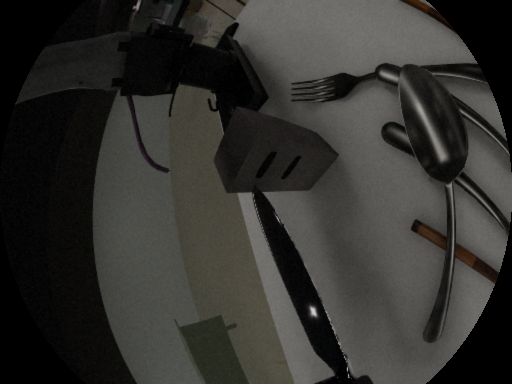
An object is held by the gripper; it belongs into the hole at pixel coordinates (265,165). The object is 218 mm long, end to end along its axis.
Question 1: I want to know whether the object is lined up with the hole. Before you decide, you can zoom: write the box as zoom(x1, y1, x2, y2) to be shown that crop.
zoom(170, 110, 350, 290)
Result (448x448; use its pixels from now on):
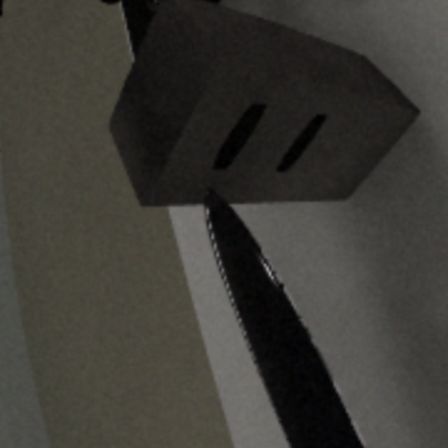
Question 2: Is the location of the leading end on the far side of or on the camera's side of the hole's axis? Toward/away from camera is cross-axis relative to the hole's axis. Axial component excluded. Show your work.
Leading end at [207, 190], hole at [237, 138]
Gap along the axis ≈ 5.2 mm
Pushed straight in, it lands at [198, 175]
Its miss has a component of 11.6 px away from the camera
Scale that way ≈ 2.44 px/mm
Offset = 11.6 / 2.44 = 4.8 mm
Final answer: far side
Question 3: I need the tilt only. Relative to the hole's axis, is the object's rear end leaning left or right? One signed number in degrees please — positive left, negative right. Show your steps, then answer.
Leading end at [207, 190]
50 mm back along its center line: [298, 384]
If it were straight, that would be at [311, 380]
The difference has a component of 11.5 px left
At about 5.2 px/mm, that's 11.5 / 5.2 = 2.2 mm
Its rear end leans asin(2.2 / 50) = 3° that way, so its leading end points right
Final answer: 3
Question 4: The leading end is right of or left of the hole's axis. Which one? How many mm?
left, 12.7 mm
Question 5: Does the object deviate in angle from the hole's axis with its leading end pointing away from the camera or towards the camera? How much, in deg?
away, 4°
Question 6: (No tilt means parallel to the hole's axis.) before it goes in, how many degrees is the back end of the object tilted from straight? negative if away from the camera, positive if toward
+4°
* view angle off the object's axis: 53°
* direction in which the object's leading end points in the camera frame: [-0.35, -0.74, 0.57]
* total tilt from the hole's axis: 5°
